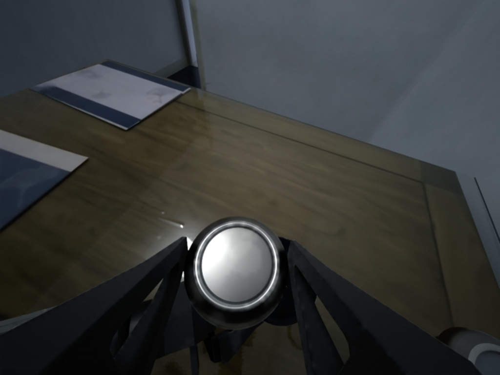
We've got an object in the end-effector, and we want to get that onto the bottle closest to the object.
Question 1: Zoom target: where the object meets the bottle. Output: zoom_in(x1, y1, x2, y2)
zoom_in(100, 65, 410, 375)
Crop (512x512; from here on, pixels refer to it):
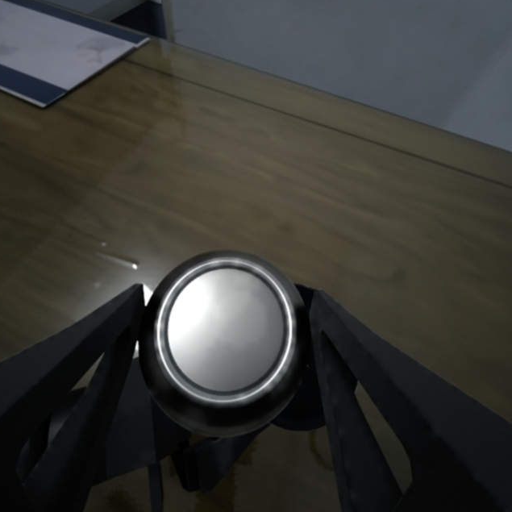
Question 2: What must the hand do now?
Move the object 3.07 cm to the right and 0.24 cm toward the bottom of the picture. Then guide it straight on.
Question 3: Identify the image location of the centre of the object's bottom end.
(226, 330)
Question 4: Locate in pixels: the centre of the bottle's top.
(294, 346)
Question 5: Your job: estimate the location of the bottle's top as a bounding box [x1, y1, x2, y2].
[228, 282, 360, 431]
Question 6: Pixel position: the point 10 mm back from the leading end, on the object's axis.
(226, 324)
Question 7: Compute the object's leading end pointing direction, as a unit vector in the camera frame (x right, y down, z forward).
[-0.06, 0.59, 0.81]
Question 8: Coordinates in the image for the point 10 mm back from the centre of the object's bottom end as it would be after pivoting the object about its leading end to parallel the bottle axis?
(226, 324)
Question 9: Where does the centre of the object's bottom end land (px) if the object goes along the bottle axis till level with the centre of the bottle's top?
(225, 340)
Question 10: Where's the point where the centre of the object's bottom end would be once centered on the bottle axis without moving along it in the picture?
(305, 338)
